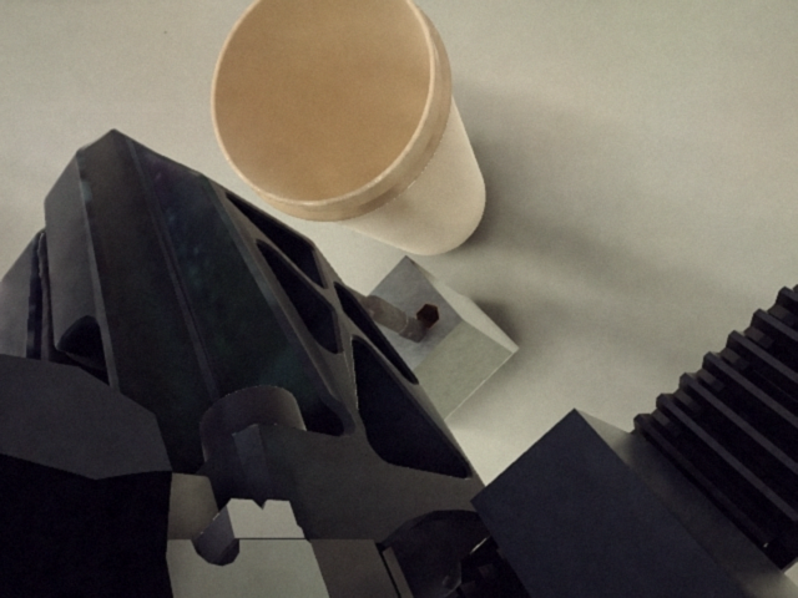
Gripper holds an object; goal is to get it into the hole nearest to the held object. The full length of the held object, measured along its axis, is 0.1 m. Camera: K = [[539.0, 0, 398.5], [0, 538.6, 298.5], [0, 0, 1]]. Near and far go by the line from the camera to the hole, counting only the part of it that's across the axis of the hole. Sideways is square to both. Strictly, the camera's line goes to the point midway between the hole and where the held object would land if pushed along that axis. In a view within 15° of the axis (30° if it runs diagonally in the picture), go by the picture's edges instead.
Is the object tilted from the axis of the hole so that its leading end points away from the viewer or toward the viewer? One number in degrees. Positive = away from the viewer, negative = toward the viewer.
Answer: 0
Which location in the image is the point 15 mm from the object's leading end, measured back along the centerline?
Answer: [391, 318]
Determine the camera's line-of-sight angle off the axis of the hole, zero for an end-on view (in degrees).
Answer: 34 degrees
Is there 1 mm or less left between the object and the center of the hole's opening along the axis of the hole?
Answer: yes
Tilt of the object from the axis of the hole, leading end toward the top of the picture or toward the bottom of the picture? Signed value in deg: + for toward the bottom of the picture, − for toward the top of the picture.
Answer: 0
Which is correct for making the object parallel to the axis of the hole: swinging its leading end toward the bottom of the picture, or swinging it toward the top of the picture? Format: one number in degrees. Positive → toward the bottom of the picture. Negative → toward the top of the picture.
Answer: 0
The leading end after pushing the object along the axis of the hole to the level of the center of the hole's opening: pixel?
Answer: [419, 333]
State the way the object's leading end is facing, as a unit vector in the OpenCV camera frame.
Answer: [0.53, 0.32, 0.79]
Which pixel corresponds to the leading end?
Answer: [418, 333]
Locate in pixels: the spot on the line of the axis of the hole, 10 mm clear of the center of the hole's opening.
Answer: [410, 305]
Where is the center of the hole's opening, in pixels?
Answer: [427, 316]
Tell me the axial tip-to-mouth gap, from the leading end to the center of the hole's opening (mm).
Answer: 0.5 mm
